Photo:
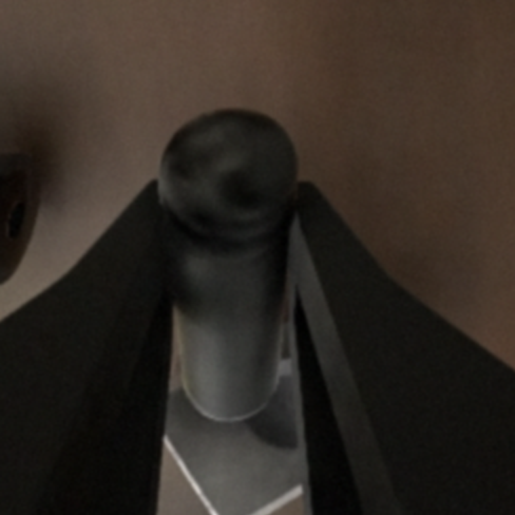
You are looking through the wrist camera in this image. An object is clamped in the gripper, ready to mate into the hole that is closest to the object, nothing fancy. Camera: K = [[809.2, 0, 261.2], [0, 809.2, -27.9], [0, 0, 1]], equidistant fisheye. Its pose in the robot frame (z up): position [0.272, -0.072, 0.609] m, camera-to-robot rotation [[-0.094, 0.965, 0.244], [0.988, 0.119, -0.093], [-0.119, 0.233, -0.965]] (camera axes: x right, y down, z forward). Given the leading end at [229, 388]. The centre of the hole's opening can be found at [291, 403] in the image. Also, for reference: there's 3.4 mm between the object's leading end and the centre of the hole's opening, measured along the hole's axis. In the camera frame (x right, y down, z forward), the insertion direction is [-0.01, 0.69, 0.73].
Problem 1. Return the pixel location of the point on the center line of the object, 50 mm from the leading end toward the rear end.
[224, 200]

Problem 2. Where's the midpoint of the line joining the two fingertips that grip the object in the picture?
[231, 213]

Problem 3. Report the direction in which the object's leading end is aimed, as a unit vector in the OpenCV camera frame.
[-0.02, 0.85, 0.52]

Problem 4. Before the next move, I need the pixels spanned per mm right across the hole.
5.7

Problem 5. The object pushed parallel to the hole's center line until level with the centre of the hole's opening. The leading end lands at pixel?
[230, 393]

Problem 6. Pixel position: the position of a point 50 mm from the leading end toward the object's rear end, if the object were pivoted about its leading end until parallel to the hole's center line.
[221, 289]

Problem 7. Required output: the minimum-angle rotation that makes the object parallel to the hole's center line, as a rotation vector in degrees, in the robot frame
[-1, 15, -2]

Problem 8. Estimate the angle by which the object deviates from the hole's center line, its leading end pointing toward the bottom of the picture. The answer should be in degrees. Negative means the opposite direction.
15

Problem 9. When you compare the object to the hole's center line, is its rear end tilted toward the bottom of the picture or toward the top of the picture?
up

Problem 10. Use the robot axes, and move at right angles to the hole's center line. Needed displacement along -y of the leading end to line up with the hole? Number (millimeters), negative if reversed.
-10.9

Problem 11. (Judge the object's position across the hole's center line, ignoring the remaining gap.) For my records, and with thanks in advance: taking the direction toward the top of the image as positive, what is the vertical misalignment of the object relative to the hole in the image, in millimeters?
+1.8 mm

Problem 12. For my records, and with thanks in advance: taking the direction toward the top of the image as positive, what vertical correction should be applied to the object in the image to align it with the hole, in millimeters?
-1.8 mm

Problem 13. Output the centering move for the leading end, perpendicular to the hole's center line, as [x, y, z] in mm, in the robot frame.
[0.1, 10.9, 0.1]

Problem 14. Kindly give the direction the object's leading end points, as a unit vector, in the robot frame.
[0.95, 0.04, -0.30]
